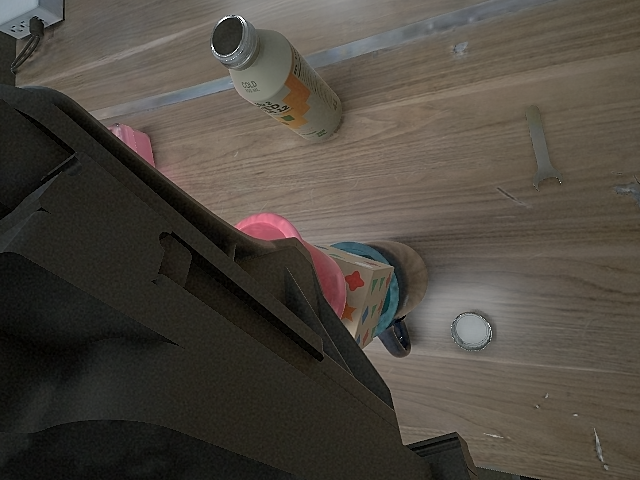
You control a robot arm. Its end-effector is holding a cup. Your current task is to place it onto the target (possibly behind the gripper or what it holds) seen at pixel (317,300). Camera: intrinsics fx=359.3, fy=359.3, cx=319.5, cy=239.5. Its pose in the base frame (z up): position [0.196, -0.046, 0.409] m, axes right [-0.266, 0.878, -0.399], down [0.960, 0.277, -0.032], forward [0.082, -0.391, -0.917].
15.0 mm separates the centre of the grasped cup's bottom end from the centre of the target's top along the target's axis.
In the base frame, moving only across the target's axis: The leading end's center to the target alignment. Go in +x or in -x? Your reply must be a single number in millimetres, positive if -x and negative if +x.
-3.6

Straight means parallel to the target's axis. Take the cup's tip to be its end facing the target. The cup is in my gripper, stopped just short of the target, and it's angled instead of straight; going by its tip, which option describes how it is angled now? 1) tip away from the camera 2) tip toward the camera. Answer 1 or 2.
2

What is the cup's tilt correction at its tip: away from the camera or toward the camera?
The tip needs 11° away from the camera.

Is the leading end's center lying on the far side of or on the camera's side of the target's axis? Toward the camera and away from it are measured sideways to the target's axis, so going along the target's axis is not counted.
camera's side

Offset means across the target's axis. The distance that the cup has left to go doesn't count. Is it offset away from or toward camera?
Toward

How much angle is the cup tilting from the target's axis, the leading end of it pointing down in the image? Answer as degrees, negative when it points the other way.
18

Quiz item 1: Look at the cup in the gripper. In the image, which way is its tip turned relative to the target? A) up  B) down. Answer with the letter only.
B

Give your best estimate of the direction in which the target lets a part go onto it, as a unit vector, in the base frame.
[0.00, 0.00, -1.00]

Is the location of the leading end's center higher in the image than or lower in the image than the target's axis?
higher

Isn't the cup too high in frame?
Yes

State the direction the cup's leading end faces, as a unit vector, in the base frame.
[0.16, 0.32, -0.93]

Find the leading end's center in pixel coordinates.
(308, 297)

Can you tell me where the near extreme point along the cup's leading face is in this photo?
(346, 283)

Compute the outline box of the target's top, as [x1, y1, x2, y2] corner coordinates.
[267, 242, 374, 363]

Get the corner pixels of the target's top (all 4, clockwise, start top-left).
(290, 242), (374, 270), (347, 363), (267, 327)

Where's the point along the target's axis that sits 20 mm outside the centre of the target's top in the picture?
(303, 304)

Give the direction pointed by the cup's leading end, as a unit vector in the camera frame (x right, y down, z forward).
[0.61, 0.27, 0.74]

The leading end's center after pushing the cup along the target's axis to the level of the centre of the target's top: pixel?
(318, 294)
